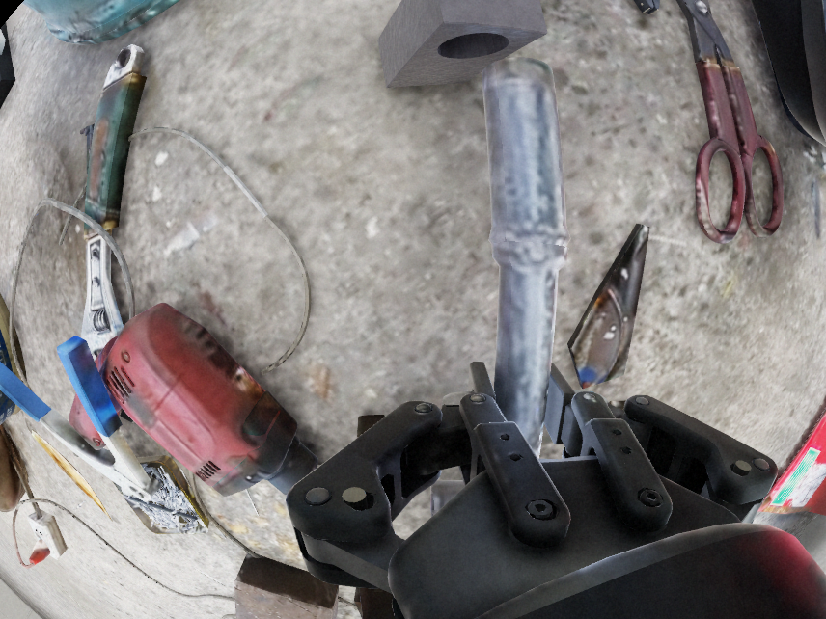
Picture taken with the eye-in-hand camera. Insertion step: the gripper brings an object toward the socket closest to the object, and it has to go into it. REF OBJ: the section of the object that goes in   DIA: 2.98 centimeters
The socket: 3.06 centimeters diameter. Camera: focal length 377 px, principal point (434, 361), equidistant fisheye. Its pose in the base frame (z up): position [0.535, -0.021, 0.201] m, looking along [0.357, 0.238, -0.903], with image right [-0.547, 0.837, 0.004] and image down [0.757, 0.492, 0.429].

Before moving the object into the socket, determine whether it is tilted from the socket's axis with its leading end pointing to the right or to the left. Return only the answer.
right
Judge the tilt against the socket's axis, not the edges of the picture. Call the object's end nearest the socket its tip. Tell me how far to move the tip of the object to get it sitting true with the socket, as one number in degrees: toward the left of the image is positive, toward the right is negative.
4°
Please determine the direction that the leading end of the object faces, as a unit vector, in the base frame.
[-0.79, -0.58, -0.20]
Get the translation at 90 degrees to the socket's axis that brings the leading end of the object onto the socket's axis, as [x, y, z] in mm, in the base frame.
[10.3, -11.2, -3.7]
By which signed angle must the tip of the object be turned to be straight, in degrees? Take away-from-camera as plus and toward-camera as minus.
-13°
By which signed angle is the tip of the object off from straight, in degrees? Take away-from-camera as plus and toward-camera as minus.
+13°
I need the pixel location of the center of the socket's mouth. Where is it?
(473, 46)
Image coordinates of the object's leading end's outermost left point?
(480, 77)
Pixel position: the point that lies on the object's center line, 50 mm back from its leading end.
(527, 184)
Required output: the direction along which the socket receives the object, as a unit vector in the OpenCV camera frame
[-0.16, -0.89, -0.42]
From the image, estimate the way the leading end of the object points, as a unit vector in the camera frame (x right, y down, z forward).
[-0.05, -0.97, -0.24]
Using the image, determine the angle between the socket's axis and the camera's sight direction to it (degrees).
69 degrees
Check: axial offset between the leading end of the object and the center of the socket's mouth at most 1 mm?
no
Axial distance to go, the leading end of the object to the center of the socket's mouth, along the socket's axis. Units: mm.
16.2 mm
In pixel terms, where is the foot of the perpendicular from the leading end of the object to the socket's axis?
(479, 79)
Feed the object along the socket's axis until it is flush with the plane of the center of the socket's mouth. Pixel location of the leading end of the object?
(510, 41)
